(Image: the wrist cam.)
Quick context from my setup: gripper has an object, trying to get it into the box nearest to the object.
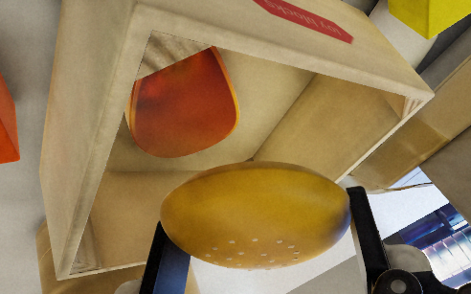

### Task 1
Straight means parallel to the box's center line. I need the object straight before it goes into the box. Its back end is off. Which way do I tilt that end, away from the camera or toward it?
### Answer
Away from the camera.
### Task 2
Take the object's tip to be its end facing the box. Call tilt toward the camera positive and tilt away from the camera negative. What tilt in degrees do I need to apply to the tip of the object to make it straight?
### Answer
+7.7°
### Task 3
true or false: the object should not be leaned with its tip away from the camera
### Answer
true
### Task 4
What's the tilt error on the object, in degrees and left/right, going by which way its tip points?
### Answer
19.7° right
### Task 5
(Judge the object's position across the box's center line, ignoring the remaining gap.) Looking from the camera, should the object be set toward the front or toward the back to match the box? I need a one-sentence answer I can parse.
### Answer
It should be set toward the back.
